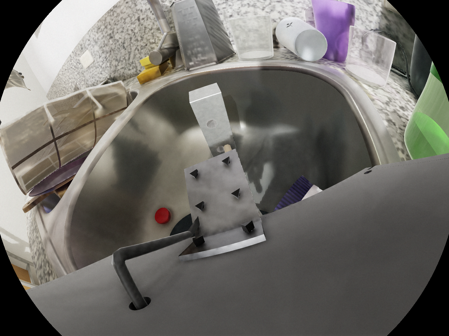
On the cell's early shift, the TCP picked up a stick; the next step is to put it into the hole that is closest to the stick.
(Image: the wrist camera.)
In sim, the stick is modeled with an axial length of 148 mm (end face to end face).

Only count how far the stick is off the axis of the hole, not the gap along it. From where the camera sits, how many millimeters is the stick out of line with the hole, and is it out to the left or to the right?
9.3 mm, to the right
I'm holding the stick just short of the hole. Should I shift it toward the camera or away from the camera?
I should shift it away from the camera.
